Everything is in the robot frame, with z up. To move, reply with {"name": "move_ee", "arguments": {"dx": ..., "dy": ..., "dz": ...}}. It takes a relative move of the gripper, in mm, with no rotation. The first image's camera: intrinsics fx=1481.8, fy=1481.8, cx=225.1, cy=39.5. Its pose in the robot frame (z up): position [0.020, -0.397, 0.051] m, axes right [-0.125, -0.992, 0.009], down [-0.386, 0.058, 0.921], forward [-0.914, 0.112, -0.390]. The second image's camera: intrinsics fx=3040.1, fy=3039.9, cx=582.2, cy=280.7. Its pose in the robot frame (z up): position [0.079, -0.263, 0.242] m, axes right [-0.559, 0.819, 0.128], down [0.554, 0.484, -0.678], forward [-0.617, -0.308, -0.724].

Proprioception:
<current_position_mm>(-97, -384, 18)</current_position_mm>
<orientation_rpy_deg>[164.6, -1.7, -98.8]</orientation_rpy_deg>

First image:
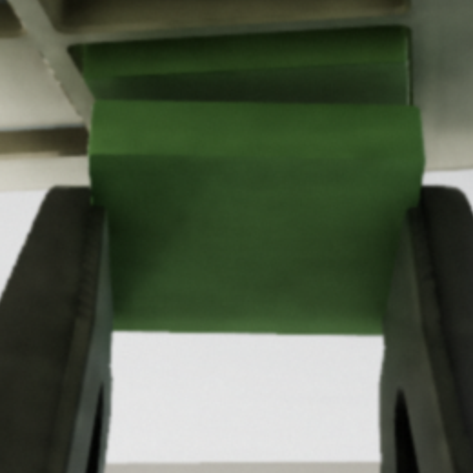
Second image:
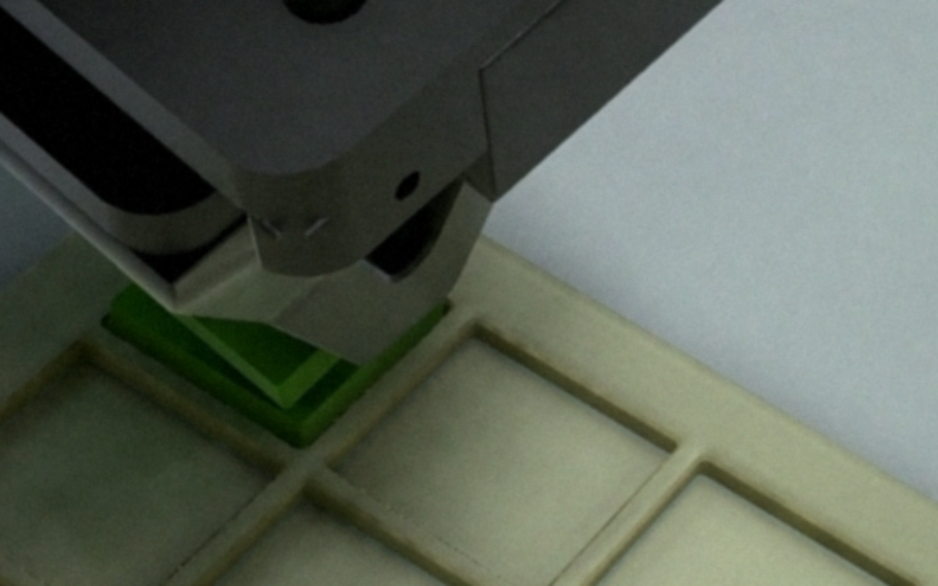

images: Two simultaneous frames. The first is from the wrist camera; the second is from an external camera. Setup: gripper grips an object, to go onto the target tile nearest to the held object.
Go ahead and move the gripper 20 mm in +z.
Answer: {"name": "move_ee", "arguments": {"dx": 0, "dy": 0, "dz": 20}}

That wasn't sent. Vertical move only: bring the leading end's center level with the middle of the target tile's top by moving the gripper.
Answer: {"name": "move_ee", "arguments": {"dx": 0, "dy": 0, "dz": -6}}
